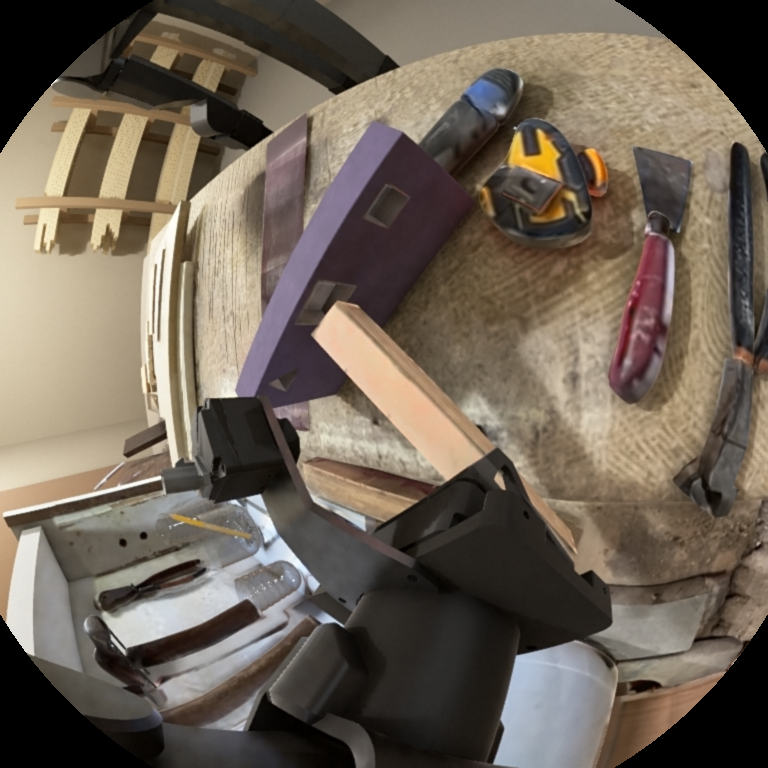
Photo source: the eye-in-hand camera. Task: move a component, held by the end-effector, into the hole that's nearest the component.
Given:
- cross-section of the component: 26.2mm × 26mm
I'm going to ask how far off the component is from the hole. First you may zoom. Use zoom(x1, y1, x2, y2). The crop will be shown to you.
zoom(260, 190, 490, 420)
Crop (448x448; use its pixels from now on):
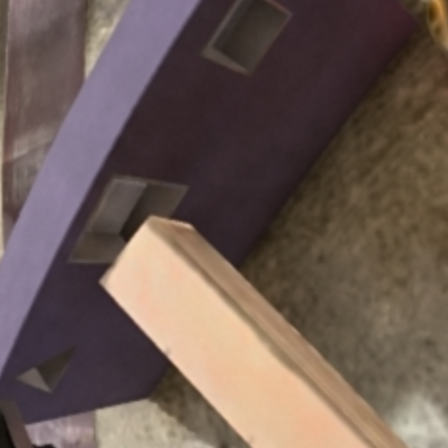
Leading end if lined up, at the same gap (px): (150, 248)
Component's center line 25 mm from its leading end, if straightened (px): (190, 305)
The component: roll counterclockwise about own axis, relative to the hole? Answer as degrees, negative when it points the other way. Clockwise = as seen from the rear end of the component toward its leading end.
-11
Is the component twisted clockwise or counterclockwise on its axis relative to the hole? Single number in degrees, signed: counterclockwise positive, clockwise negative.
-11
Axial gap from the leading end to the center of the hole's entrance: 13 mm
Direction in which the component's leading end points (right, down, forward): [-0.68, -0.72, 0.16]
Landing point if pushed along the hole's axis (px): (124, 226)
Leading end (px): (145, 251)
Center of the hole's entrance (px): (128, 222)
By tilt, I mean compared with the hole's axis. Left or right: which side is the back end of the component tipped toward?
Right
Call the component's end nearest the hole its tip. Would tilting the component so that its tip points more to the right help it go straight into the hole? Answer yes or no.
yes
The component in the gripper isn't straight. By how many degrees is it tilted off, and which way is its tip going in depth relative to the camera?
10°, tip toward the camera
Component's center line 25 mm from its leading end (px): (198, 305)
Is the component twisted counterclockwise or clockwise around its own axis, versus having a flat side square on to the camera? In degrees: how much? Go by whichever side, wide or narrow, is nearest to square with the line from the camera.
18 degrees counterclockwise
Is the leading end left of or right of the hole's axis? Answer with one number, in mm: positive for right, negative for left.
-2
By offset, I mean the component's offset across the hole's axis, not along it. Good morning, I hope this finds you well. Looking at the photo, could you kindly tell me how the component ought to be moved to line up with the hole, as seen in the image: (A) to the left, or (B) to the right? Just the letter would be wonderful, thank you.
B
